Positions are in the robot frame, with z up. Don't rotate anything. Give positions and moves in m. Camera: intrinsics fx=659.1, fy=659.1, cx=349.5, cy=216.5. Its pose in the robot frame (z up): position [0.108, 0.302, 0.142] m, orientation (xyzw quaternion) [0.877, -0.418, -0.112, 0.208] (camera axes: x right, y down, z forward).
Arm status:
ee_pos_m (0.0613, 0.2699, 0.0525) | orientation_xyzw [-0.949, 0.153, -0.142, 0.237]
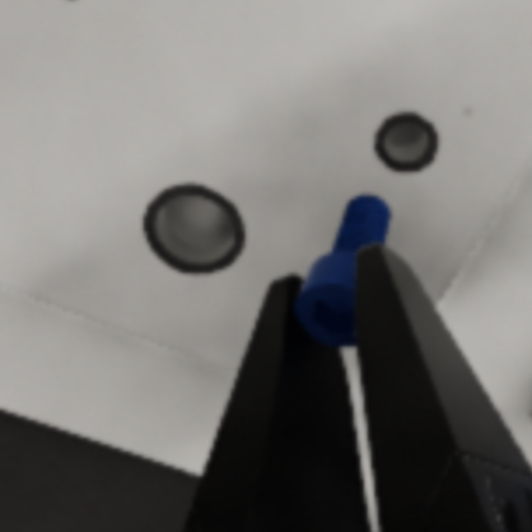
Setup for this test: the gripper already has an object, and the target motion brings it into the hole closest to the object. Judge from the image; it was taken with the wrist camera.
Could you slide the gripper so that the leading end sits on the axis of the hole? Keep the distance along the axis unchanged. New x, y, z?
(0.0715, 0.2684, 0.0525)

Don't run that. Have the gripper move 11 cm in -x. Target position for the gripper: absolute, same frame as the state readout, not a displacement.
(-0.0487, 0.2699, 0.0525)

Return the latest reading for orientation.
[-0.949, 0.153, -0.142, 0.237]
